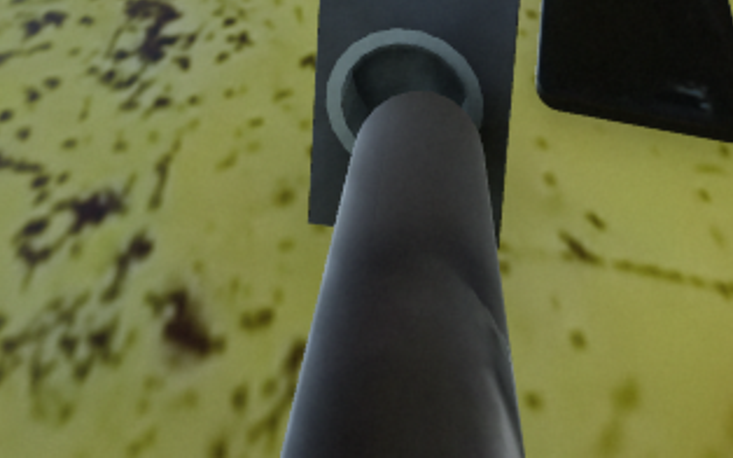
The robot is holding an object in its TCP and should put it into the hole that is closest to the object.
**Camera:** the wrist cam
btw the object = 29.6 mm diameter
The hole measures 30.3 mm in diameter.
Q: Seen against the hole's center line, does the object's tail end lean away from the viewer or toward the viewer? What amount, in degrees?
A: Toward, 14 deg

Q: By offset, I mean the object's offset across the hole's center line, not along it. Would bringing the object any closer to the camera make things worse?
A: No

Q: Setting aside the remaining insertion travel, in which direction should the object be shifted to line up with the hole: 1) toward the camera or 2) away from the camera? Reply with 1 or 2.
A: 1

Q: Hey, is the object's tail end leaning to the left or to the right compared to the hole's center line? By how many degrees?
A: Right, 3 deg

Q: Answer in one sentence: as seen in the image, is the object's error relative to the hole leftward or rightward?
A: Its error is rightward.

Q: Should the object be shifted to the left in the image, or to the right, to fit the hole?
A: It should be shifted to the left.

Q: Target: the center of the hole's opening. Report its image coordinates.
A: (403, 104)

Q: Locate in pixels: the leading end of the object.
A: (418, 160)

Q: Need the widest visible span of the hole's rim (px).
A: 128 px

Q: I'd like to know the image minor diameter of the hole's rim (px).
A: 117 px

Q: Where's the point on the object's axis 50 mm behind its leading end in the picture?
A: (410, 319)

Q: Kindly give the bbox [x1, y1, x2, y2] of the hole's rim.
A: [340, 43, 468, 164]

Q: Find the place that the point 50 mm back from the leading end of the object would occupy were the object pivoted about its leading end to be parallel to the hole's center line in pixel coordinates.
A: (375, 393)

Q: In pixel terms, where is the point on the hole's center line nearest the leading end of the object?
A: (398, 126)

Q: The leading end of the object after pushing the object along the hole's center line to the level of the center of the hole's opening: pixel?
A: (422, 136)
